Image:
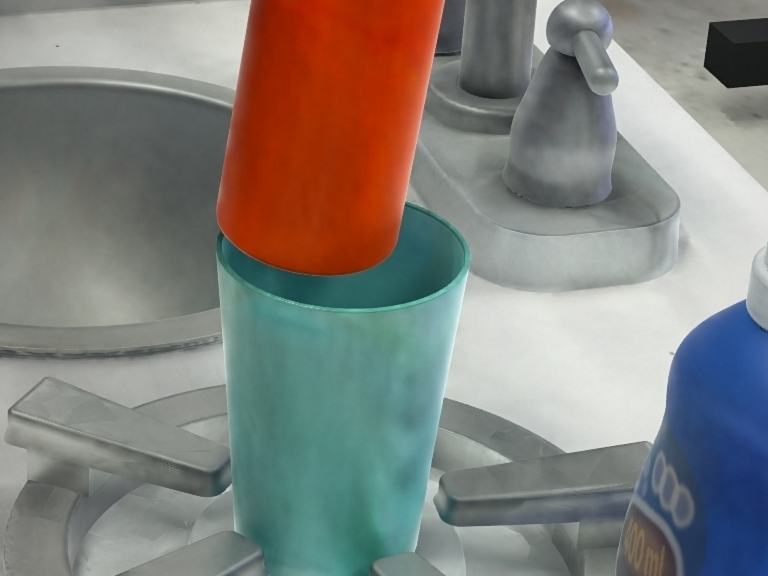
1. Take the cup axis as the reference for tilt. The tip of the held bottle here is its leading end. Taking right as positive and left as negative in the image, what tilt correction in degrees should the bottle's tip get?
6°

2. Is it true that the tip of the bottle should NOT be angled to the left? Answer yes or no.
yes

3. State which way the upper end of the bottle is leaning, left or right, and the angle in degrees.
Right, 6 degrees

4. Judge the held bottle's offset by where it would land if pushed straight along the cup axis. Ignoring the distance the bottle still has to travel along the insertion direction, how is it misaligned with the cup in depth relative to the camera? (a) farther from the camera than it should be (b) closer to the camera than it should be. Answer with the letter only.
a

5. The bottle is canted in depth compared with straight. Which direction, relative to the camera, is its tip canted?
Away from the camera

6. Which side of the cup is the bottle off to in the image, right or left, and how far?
Left, 7.4 mm

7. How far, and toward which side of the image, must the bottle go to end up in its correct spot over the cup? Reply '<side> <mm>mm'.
right 7.4mm

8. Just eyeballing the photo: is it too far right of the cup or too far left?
It's too far left.
